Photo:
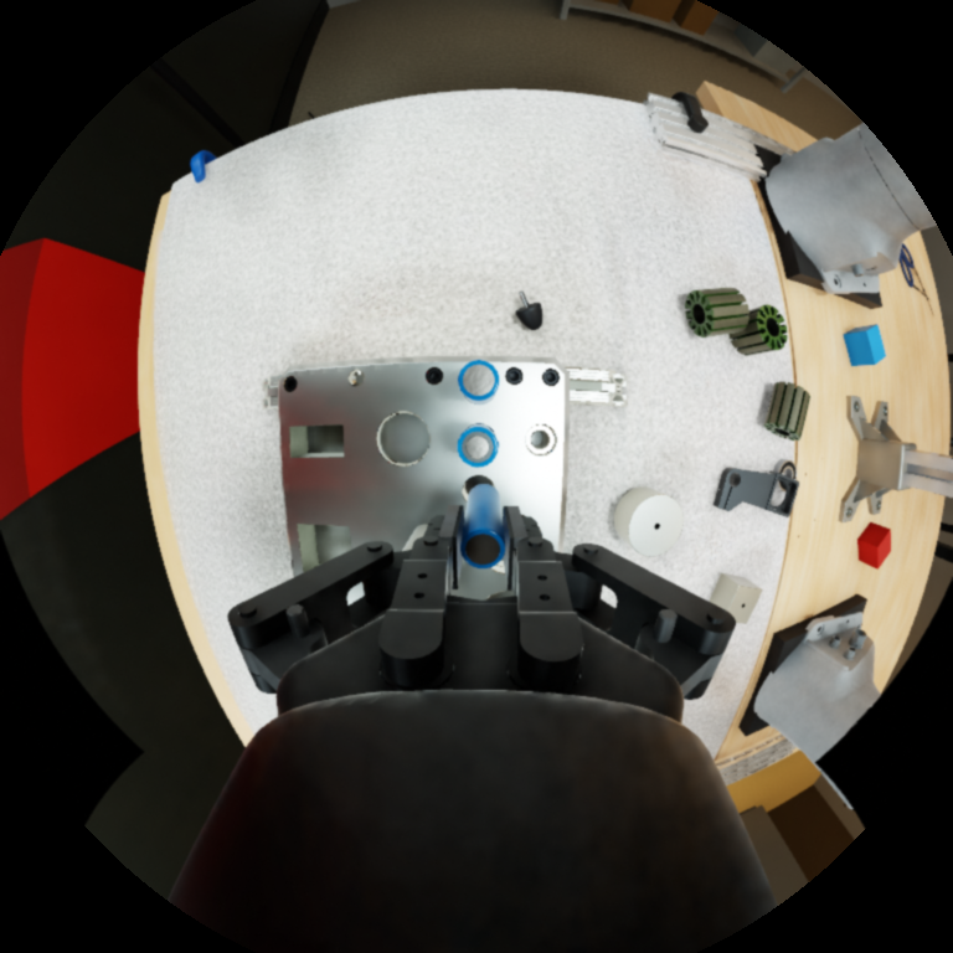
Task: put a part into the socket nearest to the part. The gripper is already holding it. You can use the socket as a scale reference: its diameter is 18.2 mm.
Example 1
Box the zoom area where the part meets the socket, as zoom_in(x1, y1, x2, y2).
zoom_in(400, 440, 530, 570)
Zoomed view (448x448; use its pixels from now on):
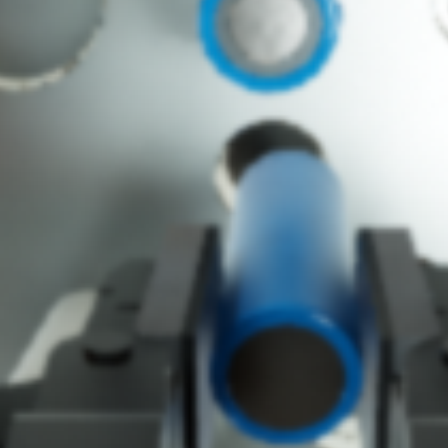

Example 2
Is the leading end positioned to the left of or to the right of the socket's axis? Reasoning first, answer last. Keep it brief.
Leading end at (290, 202), socket at (272, 176)
Gap along the axis ≈ 6.8 mm
Pushed straight in, it lands at (290, 193)
Its miss has a component of 17.3 px right
Scale that way ≈ 5.92 px/mm
Offset = 17.3 / 5.92 = 2.9 mm
Answer: right

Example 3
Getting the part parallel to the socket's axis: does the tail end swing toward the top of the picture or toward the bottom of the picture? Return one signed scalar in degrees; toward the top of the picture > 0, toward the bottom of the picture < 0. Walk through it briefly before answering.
Leading end at (290, 202)
50 mm back along its center line: (287, 330)
If it were straight, that would be at (293, 292)
The difference has a component of 39.2 px toward the bottom of the picture
At about 7.66 px/mm, that's 39.2 / 7.66 = 5.1 mm
Its tail end leans asin(5.1 / 50) = 6° that way, so its leading end points toward the top of the picture
Answer: 6

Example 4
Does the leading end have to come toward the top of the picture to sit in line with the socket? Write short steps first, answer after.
Leading end at (290, 202), socket at (272, 176)
Gap along the axis ≈ 6.8 mm
Pushed straight in, it lands at (290, 193)
Its miss has a component of 16.4 px toward the bottom of the picture
Scale that way ≈ 5.85 px/mm
Offset = 16.4 / 5.85 = 2.8 mm
Answer: yes
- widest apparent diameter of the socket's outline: 110 px
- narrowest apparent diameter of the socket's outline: 106 px
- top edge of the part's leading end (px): (290, 148)
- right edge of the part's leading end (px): (345, 202)
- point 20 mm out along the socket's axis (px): (271, 203)
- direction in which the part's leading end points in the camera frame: [0.03, -0.26, 0.96]
